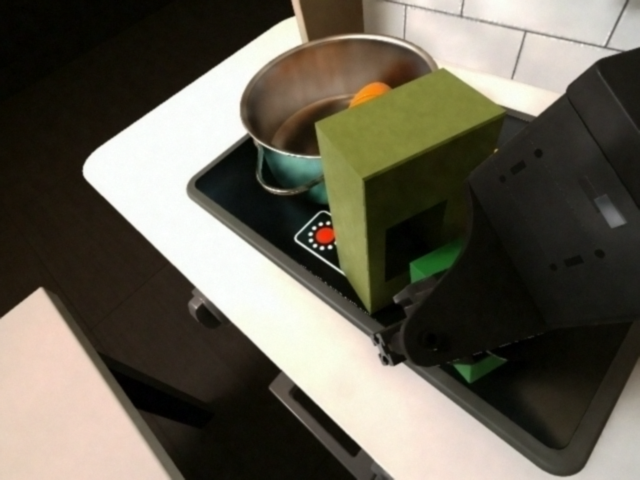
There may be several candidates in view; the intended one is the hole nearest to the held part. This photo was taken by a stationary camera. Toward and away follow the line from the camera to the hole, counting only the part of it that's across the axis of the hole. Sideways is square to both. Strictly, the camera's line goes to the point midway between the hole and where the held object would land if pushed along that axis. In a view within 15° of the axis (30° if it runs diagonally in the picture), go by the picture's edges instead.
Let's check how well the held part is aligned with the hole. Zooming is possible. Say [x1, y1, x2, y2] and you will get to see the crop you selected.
[330, 170, 510, 350]
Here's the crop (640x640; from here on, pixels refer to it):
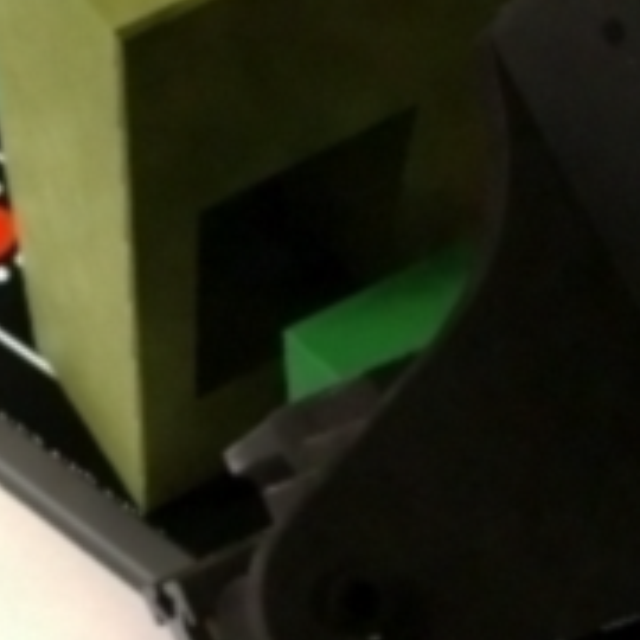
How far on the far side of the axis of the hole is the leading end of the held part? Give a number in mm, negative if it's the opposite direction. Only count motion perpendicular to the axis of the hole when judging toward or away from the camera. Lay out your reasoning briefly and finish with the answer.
Leading end at [376, 397], hole at [296, 264]
Gap along the axis ≈ 12.1 mm
Pushed straight in, it lands at [319, 327]
Its miss has a component of 63.3 px away from the camera
Scale that way ≈ 3.36 px/mm
Offset = 63.3 / 3.36 = 18.8 mm
Answer: 18.8
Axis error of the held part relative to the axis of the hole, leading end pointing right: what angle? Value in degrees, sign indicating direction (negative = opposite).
-7
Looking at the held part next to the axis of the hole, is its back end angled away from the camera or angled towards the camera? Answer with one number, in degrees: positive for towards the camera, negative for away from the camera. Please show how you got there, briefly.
If it were straight, the held part would be seen about 71° from end-on
It's seen about 57° from end-on
Its back end leans 71 - 57 = 14° towards the camera, so its leading end points away from the camera
Answer: 14
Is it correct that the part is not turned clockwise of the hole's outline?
No
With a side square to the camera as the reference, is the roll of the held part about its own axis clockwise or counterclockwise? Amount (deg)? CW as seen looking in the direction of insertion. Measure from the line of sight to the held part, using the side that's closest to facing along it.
clockwise, 30°
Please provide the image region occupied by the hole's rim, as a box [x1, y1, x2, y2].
[195, 102, 419, 400]
